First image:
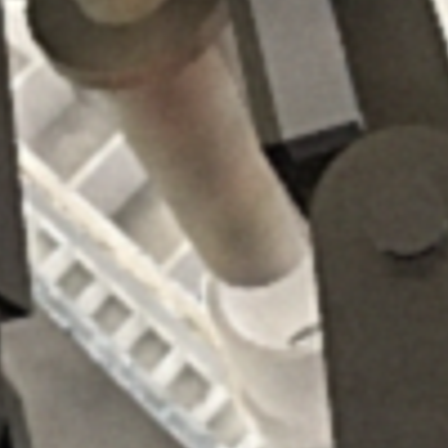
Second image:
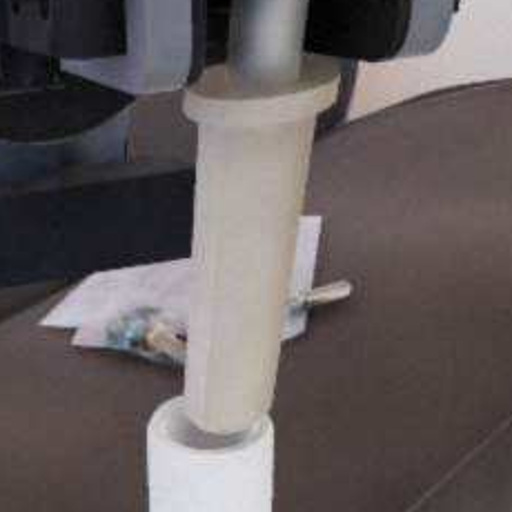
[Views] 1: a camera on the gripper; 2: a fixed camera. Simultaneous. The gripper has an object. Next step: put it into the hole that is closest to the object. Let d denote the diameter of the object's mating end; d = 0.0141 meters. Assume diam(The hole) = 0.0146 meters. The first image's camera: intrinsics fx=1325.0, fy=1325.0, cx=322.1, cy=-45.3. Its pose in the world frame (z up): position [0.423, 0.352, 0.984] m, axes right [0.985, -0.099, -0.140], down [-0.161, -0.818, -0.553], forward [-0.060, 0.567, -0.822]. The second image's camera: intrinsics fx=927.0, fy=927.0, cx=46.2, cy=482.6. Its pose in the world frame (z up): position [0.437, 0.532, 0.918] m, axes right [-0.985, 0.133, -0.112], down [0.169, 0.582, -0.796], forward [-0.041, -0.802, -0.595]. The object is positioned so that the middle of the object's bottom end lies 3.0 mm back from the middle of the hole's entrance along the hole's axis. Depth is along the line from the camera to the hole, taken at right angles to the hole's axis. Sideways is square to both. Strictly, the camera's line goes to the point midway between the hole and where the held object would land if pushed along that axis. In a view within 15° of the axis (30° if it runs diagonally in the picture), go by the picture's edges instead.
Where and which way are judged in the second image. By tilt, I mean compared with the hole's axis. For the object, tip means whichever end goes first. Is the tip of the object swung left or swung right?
It's swung left.

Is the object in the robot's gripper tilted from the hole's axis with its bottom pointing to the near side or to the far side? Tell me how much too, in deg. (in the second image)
far side, 4°

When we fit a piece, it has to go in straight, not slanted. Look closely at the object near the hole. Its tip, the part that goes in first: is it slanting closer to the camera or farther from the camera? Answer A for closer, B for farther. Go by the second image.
B

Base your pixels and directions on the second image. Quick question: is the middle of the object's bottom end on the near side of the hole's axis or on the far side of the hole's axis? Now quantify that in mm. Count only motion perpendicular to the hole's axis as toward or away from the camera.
near side, 2.9 mm

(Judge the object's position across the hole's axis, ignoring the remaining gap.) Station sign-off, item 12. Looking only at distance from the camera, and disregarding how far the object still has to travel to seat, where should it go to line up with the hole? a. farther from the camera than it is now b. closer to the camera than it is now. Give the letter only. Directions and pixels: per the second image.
a

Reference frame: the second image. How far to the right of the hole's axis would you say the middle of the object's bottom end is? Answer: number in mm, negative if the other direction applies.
2.6

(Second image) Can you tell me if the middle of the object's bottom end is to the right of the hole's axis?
yes

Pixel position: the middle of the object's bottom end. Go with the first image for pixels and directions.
[262, 245]

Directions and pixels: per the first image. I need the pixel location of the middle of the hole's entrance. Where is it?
[282, 280]

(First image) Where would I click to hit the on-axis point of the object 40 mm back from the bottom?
[177, 56]

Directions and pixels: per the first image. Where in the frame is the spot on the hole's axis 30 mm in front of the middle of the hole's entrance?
[233, 174]

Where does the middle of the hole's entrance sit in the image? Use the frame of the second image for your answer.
[209, 421]

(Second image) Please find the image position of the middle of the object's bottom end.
[225, 415]

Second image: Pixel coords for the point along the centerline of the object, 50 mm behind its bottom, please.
[244, 85]

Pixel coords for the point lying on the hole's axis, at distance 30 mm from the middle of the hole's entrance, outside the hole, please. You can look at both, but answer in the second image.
[207, 244]

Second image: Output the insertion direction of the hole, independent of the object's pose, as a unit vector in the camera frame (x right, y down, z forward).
[0.11, 0.80, 0.60]

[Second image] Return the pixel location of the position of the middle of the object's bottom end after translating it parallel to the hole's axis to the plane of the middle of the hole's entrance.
[225, 431]

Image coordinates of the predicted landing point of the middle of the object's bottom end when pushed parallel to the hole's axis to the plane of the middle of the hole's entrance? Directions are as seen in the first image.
[266, 254]

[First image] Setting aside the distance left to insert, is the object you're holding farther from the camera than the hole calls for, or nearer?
Farther

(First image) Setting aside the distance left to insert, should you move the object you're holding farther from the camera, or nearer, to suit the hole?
Nearer

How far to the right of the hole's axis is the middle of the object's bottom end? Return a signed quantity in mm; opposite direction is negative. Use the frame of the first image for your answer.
-0.4
